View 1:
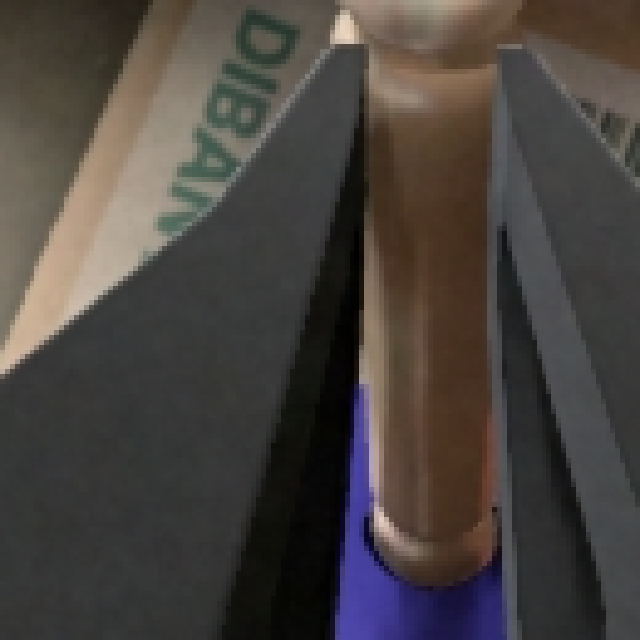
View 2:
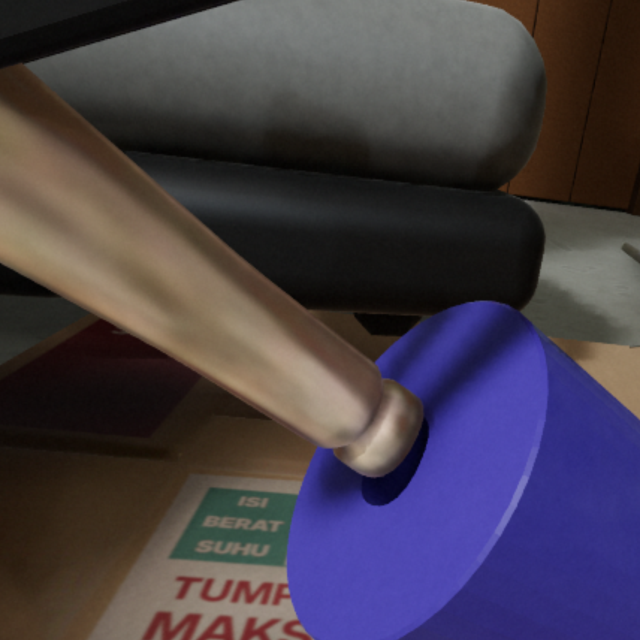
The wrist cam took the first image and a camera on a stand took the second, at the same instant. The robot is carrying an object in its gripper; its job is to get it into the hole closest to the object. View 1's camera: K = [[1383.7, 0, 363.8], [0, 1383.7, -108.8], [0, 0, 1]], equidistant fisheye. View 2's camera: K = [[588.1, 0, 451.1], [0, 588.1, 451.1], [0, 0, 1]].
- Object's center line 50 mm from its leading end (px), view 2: (57, 202)
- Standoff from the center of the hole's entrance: 3.0 mm
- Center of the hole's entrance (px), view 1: (428, 539)
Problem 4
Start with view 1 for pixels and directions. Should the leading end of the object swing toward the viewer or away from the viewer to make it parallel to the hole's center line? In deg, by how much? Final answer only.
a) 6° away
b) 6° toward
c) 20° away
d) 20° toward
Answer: b
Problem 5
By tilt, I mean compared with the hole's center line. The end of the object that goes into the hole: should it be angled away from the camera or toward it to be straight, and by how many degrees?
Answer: Toward the camera, 6°
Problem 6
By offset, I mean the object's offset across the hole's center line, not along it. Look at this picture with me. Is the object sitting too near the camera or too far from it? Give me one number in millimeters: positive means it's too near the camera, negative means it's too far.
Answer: +2.7 mm
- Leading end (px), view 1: (433, 539)
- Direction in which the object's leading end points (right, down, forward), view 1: [0.04, 0.89, 0.45]
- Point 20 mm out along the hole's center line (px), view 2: (286, 397)
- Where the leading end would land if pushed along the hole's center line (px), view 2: (404, 444)
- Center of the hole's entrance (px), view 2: (393, 458)
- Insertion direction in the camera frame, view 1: [-0.08, 0.93, 0.36]
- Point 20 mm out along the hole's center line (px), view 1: (446, 423)
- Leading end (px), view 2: (389, 435)
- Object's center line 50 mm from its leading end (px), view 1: (430, 228)
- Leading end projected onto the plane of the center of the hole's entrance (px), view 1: (431, 556)
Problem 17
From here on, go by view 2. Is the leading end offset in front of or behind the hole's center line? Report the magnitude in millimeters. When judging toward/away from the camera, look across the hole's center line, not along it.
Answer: In front, 0.5 mm
